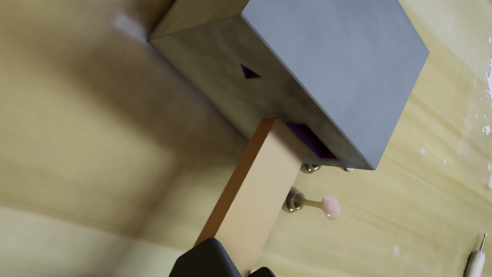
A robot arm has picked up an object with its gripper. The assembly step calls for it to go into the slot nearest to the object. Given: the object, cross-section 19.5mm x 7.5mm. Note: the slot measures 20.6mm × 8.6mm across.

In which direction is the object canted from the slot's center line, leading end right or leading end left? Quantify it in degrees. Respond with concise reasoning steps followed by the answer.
Leading end at [286, 133]
30 mm back along its center line: [248, 207]
If it were straight, that would be at [244, 207]
The difference has a component of 3.7 px right
At about 3.09 px/mm, that's 3.7 / 3.09 = 1.2 mm
Its tail end leans asin(1.2 / 30) = 2° that way, so its leading end points left
Answer: 2 deg left

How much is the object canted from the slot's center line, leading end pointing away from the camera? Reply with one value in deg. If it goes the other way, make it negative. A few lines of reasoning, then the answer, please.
If it were straight, the object would be seen about 67° from end-on
It's seen about 63° from end-on
Its tail end leans 67 - 63 = 4° closer to the camera, so its leading end points farther from the camera
Answer: 4

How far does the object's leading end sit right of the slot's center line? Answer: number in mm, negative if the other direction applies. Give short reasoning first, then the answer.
Leading end at [286, 133], slot at [313, 141]
Gap along the axis ≈ 2.7 mm
Pushed straight in, it lands at [289, 127]
Its miss has a component of 27.5 px left
Scale that way ≈ 2.86 px/mm
Offset = 27.5 / 2.86 = 9.6 mm
Answer: -9.6
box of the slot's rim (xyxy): [287, 123, 337, 159]
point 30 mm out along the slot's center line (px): [273, 215]
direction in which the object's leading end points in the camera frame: [0.44, -0.80, 0.40]
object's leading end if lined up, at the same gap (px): [309, 148]
